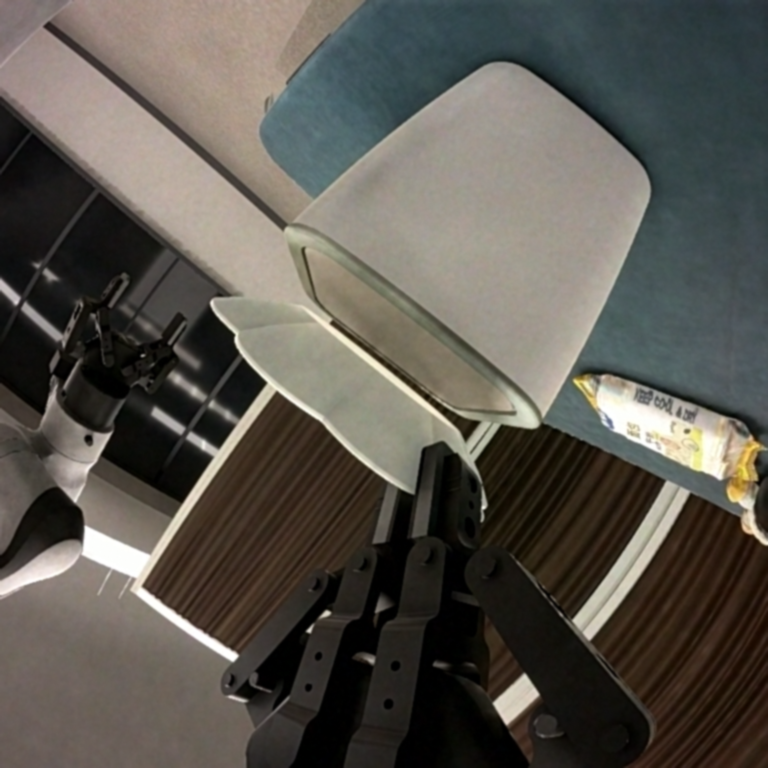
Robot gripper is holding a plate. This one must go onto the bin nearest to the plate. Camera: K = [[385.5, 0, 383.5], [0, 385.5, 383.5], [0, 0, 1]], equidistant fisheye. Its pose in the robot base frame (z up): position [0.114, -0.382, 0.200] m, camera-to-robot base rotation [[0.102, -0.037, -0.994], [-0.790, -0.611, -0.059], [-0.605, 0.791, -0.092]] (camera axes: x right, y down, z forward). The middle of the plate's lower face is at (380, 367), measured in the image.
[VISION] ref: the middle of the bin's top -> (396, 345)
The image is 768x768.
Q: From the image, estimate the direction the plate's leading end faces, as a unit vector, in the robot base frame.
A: [0.15, -0.02, -0.99]

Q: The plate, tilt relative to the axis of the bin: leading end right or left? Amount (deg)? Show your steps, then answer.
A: Leading end at (380, 367)
20 mm back along its center line: (356, 398)
If it were straight, that would be at (356, 399)
The difference has a component of 0.8 px left
At about 2.0 px/mm, that's 0.8 / 2.0 = 0.4 mm
Its rear end leans asin(0.4 / 20) = 1° that way, so its leading end points right
Answer: 1 deg right

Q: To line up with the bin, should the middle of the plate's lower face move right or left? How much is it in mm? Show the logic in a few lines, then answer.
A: Leading end at (380, 367), bin at (396, 345)
Gap along the axis ≈ 15.0 mm
Pushed straight on, it lands at (398, 344)
Its miss has a component of 1.1 px right
Scale that way ≈ 1.95 px/mm
Offset = 1.1 / 1.95 = 0.6 mm
Answer: 0.6 mm left

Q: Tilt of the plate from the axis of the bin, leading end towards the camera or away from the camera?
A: towards

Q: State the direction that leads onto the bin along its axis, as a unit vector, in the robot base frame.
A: [0.00, 0.00, -1.00]

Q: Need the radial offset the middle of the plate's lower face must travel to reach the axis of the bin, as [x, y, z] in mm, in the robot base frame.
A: [-6.0, 0.4, 0.0]

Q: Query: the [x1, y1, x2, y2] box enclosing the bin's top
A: [272, 207, 562, 435]

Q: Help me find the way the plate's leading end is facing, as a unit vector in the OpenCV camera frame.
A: [0.63, -0.78, -0.06]

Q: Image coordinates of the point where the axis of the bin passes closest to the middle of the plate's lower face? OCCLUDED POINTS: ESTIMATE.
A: (379, 368)

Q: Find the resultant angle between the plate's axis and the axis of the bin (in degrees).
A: 9
